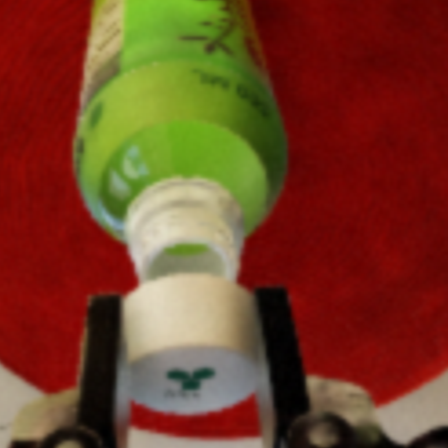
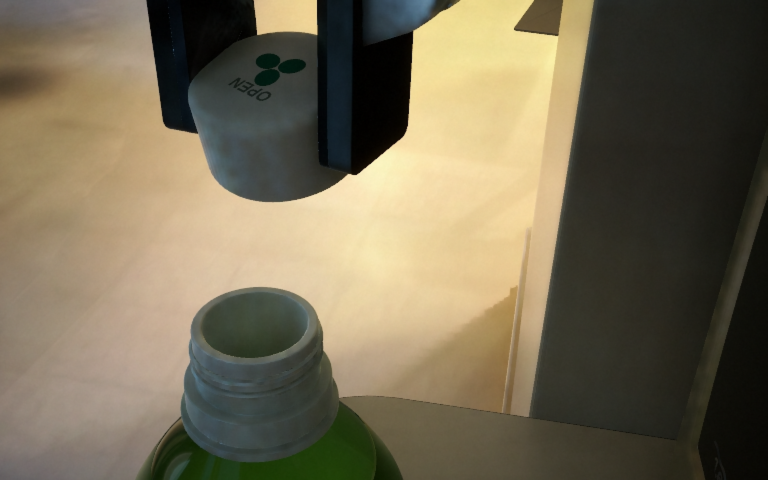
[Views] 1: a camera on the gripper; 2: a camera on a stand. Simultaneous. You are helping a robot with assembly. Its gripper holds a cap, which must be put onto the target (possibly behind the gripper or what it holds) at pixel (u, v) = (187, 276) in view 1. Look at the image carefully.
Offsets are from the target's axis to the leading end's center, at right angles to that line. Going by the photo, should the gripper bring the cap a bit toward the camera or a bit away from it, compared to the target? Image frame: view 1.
A bit away from the camera, 15 mm.

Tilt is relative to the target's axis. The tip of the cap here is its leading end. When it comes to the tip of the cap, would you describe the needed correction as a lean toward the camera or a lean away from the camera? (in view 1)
Away

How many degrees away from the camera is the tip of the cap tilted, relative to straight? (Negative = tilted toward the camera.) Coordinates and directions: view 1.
-15°
